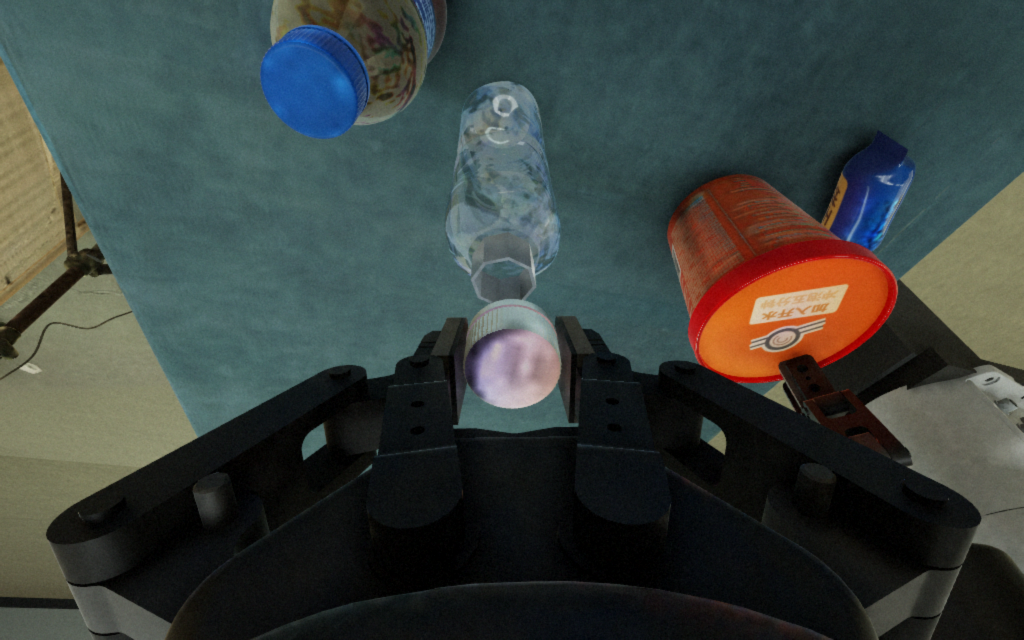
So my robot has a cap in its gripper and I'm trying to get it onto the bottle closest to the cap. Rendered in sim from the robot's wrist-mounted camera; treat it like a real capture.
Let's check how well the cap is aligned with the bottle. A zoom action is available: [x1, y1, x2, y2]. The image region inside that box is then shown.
[400, 190, 630, 420]
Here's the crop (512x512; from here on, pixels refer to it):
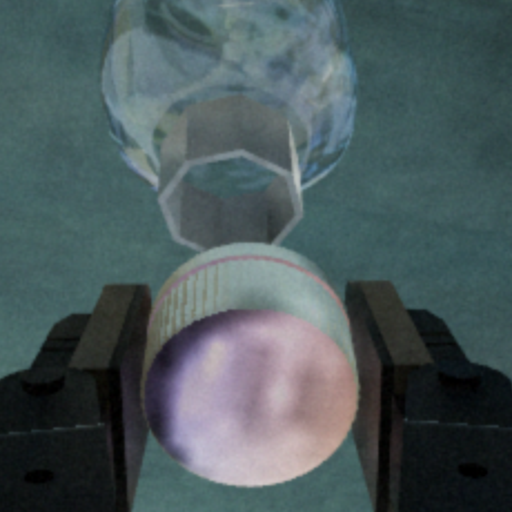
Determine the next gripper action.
Tilt the cap's tail end 18° away from the viewer, pivoting on its leading end. Shift the cap 2.6 mm to the left. Then slide it straight on.
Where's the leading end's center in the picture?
[248, 333]
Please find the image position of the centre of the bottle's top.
[231, 207]
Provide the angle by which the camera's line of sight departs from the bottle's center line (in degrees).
41°
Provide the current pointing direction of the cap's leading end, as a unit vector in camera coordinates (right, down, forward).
[-0.01, -0.46, 0.89]
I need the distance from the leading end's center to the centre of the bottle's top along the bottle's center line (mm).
30.8 mm
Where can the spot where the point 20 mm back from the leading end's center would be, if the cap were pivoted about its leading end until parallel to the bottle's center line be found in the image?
[252, 434]
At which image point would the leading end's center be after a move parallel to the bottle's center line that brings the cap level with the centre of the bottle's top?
[245, 208]
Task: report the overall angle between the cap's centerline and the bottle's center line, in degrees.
18°
